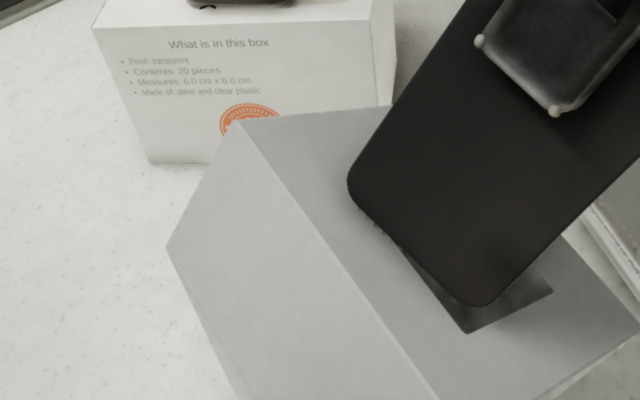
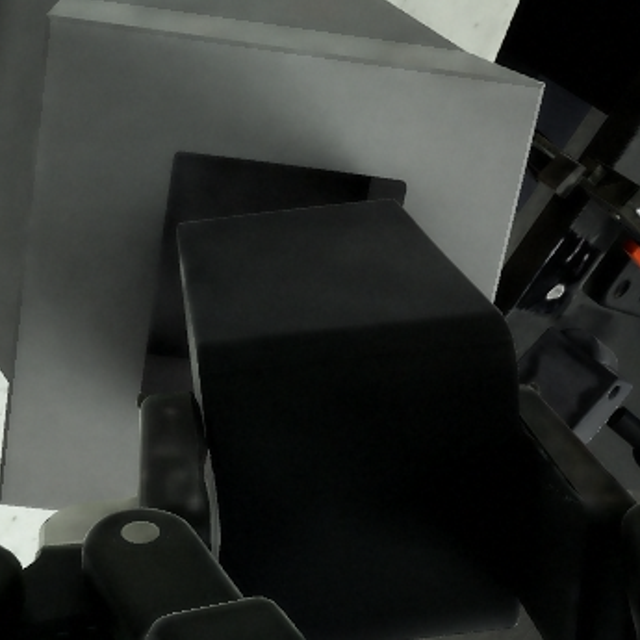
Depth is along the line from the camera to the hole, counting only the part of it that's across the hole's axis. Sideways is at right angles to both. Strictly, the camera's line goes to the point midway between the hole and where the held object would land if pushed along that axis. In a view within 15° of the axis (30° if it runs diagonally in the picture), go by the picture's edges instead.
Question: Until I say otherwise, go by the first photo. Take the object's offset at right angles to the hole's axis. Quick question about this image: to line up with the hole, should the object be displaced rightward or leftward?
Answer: It should be displaced rightward.

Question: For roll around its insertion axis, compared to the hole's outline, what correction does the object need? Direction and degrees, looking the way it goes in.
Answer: Clockwise 14°

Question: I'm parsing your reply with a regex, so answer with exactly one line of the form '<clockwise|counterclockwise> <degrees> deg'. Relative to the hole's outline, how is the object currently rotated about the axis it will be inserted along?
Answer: counterclockwise 14 deg

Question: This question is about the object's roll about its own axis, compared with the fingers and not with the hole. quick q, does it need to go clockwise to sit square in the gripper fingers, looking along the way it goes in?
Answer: yes
